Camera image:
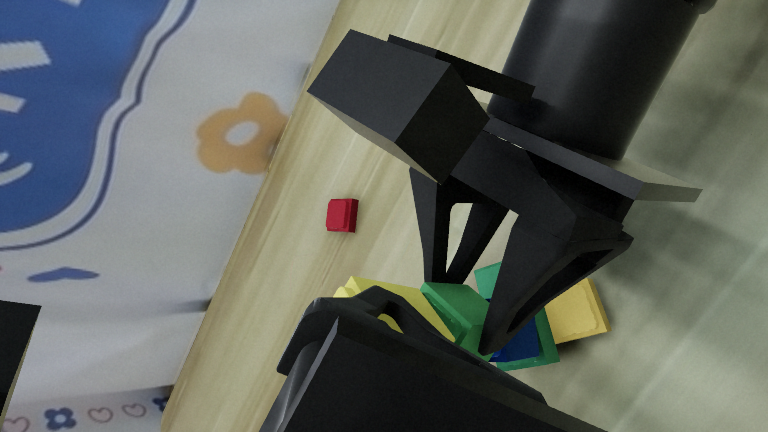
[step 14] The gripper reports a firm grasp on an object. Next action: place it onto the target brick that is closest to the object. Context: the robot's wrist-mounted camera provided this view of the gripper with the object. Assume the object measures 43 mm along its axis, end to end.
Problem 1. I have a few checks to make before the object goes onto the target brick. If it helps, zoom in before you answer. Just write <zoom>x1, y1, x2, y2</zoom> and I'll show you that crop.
<zoom>330, 250, 490, 410</zoom>
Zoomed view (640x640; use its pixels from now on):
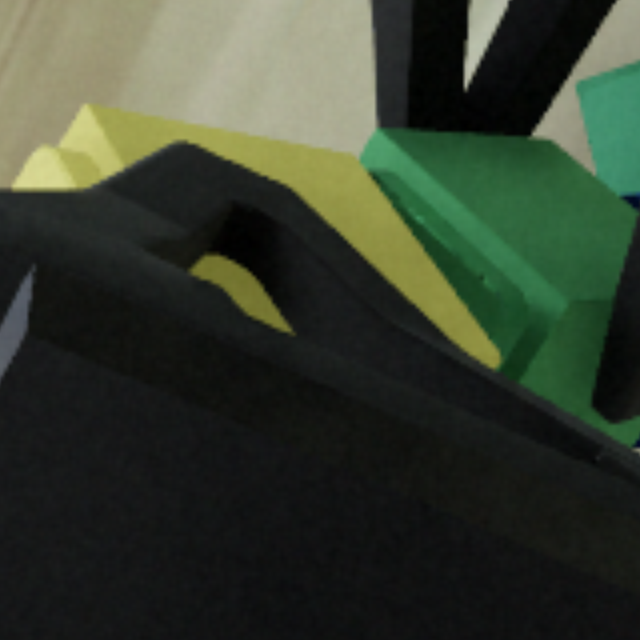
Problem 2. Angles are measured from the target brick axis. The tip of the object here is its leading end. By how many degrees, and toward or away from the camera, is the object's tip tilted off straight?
6.6 degrees, toward the camera.
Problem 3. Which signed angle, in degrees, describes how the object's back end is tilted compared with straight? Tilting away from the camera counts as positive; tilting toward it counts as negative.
+6.6°
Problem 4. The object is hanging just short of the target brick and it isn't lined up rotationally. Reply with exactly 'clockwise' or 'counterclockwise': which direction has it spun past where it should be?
clockwise
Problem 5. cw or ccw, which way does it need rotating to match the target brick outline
ccw
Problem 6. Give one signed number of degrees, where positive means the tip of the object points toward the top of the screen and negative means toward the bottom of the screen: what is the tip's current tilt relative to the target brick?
-6.8
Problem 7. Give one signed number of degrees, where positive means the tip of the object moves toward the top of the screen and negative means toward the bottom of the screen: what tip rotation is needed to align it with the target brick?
6.8
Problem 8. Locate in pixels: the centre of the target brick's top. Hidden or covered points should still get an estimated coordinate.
(373, 324)
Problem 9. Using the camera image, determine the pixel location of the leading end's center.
(351, 357)
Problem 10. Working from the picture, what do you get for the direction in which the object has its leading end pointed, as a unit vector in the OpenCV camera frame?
[0.76, 0.24, 0.60]
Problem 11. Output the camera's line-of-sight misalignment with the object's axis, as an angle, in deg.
45.8°
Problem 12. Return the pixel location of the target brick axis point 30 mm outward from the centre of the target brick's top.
(186, 335)
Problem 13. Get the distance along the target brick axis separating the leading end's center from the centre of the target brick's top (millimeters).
3.5 mm
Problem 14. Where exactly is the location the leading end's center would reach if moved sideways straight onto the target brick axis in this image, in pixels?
(353, 325)
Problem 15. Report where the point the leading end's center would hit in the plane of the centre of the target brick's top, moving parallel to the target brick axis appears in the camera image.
(371, 356)
